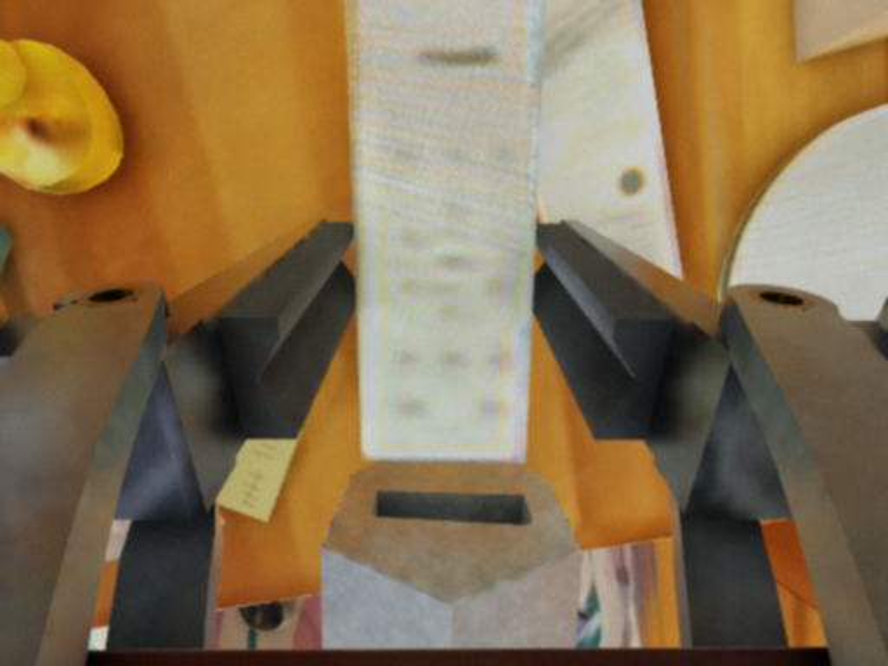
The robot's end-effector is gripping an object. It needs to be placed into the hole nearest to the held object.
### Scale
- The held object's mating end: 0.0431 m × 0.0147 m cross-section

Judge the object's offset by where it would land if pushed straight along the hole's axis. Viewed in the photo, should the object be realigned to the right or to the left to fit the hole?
Right

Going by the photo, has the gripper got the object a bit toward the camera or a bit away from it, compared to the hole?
A bit toward the camera, 4 mm.
